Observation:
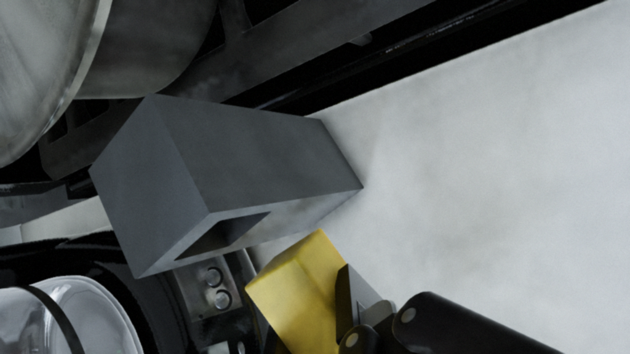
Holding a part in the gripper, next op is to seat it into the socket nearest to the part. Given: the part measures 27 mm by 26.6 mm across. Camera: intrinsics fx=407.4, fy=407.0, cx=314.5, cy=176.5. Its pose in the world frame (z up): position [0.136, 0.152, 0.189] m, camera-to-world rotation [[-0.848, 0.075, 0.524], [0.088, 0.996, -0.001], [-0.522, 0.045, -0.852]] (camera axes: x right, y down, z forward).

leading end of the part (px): x=283, y=256
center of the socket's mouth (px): x=224, y=235
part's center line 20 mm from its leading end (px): x=314, y=298
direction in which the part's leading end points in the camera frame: [-0.59, -0.81, -0.01]
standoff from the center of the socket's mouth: 15 mm
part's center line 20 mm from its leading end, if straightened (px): x=309, y=304
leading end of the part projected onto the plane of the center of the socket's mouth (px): x=264, y=221
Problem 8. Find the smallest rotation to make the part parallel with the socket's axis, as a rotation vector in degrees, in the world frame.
[14, 8, 3]
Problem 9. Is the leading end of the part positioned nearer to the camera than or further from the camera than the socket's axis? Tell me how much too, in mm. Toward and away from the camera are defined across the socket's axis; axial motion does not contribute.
10 mm further
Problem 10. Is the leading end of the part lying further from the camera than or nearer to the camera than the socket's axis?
further
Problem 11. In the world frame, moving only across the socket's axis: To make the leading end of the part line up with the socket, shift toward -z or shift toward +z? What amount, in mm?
17 mm +z
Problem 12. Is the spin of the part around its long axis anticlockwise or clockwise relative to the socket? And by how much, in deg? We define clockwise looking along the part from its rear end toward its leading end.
3° clockwise
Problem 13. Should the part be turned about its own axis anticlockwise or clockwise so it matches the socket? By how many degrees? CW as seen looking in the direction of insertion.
3° anticlockwise
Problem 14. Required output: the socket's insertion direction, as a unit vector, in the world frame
[0.50, -0.87, 0.00]
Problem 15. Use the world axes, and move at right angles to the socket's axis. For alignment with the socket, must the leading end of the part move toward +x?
yes
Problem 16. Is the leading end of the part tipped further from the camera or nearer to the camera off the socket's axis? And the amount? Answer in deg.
14° nearer
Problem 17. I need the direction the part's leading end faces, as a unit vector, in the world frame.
[0.43, -0.86, 0.28]
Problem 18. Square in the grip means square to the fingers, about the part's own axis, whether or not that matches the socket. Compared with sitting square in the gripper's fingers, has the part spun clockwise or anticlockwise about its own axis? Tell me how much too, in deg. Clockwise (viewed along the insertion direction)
12° anticlockwise
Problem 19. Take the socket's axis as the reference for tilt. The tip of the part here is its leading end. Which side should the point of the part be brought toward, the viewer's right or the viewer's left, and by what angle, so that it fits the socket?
The viewer's right, 8°
